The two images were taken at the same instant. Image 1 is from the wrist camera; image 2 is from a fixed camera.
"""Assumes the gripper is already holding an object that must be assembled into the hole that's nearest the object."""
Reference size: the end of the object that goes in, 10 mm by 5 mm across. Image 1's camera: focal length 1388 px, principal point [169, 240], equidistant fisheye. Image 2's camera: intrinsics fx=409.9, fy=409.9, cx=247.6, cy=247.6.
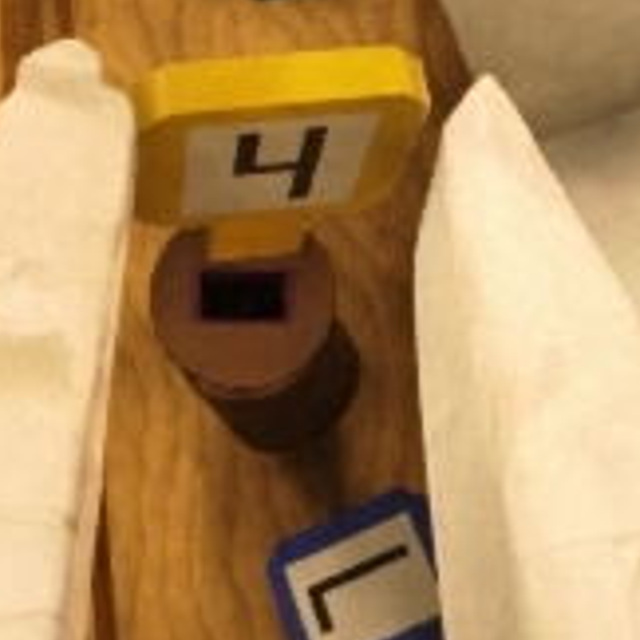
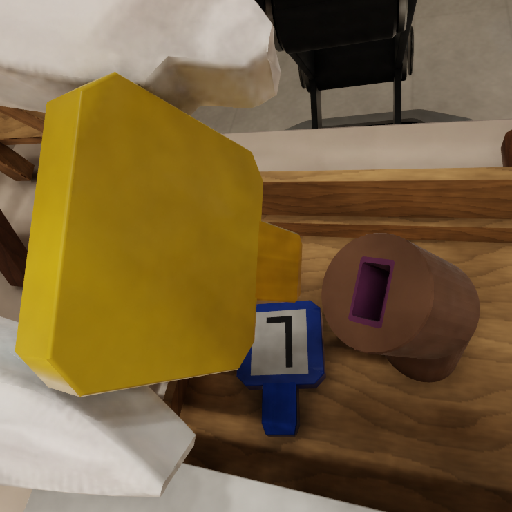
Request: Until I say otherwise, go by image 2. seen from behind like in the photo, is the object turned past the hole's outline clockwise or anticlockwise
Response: anticlockwise
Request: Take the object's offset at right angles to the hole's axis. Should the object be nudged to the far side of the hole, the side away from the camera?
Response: Yes
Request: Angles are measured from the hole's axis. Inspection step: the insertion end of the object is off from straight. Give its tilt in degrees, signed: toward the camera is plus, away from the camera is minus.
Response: -12°
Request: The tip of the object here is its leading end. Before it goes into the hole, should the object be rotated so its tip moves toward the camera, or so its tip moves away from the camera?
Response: It should be rotated so its tip moves toward the camera.
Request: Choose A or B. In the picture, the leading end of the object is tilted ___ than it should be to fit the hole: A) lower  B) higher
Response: B
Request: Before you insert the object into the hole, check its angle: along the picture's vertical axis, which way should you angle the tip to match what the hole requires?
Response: Down
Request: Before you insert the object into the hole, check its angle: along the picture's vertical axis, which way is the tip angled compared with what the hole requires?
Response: Up
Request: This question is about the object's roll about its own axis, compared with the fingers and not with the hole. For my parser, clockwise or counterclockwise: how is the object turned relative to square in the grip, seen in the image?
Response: counterclockwise
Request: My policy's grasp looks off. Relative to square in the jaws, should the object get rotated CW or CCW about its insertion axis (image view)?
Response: CW
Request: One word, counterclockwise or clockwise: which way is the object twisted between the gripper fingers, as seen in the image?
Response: counterclockwise
